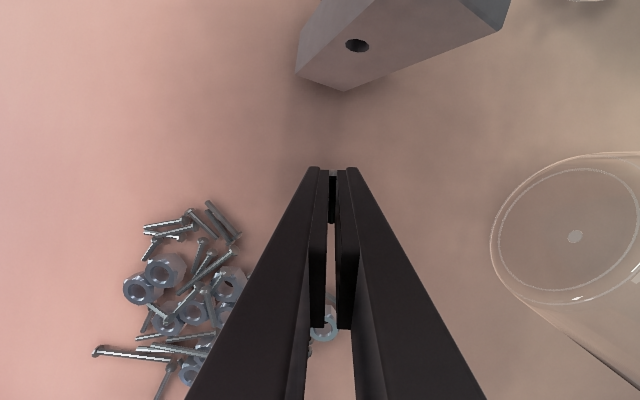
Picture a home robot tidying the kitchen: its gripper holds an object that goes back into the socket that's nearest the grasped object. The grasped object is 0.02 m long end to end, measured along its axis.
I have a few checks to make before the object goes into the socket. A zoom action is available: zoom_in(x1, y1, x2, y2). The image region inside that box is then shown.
zoom_in(160, 0, 450, 290)
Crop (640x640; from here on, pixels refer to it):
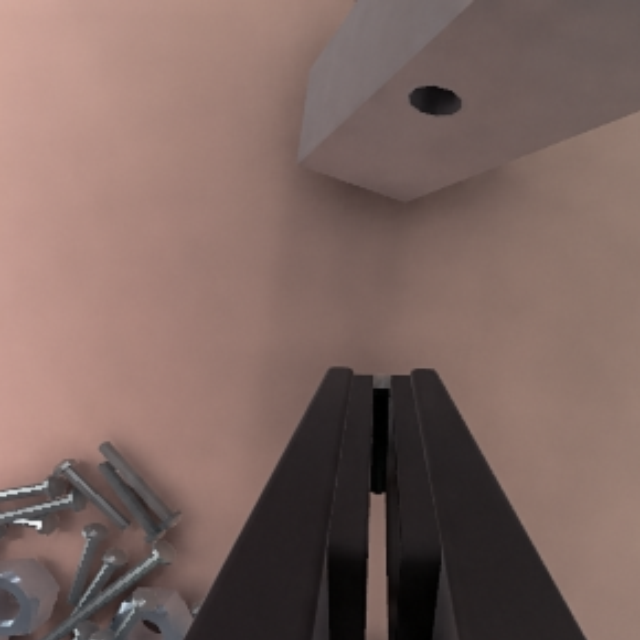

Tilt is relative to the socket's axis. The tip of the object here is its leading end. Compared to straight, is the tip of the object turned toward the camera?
Yes

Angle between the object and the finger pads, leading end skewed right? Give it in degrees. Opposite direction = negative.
0.0

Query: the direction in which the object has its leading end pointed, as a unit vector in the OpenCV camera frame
[0.01, -0.92, -0.39]

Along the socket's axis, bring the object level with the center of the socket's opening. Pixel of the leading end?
[432, 117]

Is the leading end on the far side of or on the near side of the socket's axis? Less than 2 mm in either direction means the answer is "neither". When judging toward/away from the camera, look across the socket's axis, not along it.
Far side

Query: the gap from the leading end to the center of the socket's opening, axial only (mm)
35 mm

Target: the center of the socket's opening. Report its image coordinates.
[435, 101]

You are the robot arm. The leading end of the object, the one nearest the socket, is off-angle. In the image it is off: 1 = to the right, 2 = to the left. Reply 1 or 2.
2

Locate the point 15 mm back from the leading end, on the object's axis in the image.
[378, 463]

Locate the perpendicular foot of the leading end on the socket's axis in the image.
[381, 376]
